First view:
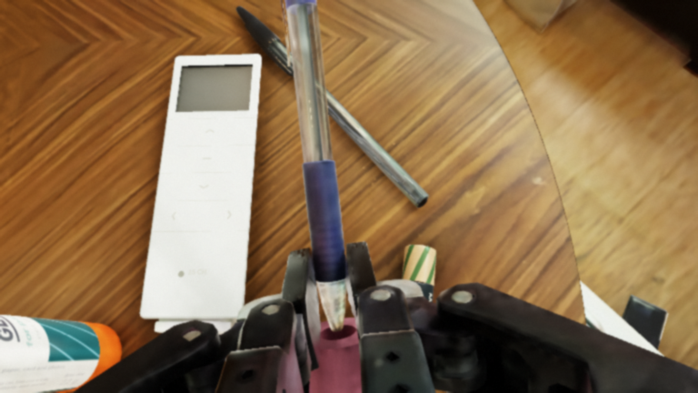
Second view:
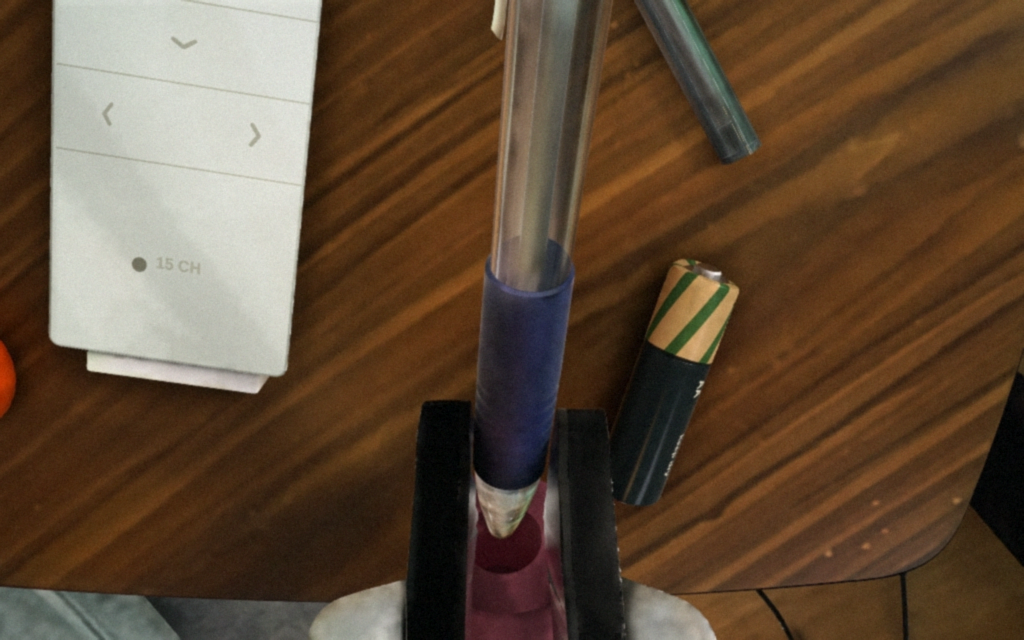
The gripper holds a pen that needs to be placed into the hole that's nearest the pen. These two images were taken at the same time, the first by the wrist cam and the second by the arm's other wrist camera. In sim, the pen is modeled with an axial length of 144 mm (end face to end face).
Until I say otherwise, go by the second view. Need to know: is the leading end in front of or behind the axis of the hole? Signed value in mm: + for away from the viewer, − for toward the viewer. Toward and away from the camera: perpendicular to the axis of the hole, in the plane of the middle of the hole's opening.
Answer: 2
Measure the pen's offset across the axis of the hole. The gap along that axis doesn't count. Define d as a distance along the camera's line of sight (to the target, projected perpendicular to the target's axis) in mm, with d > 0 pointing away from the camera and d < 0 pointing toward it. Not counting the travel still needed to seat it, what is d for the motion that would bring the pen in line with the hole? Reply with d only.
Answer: -2
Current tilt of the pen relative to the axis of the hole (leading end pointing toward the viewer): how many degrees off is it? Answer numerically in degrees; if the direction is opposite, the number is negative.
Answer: -5
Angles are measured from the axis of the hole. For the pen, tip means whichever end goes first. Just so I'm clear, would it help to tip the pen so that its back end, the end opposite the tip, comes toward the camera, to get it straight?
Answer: No
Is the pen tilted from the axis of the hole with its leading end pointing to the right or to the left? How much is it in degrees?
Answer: 2° left
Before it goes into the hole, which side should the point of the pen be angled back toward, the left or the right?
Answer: It should be angled back toward the right.
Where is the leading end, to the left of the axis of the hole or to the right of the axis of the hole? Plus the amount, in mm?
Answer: 0 mm
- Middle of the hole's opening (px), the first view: (337, 332)
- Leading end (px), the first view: (337, 329)
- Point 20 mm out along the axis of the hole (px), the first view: (330, 274)
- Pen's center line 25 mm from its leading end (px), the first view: (329, 259)
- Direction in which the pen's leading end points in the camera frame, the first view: [0.10, 0.98, 0.16]
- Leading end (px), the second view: (501, 528)
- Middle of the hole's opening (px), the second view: (503, 538)
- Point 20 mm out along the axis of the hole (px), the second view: (507, 455)
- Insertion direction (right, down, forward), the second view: [-0.04, 0.75, 0.66]
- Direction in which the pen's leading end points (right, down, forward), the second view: [-0.07, 0.70, 0.72]
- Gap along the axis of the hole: 0 mm
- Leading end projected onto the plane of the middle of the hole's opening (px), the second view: (501, 529)
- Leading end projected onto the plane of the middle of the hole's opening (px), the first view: (337, 330)
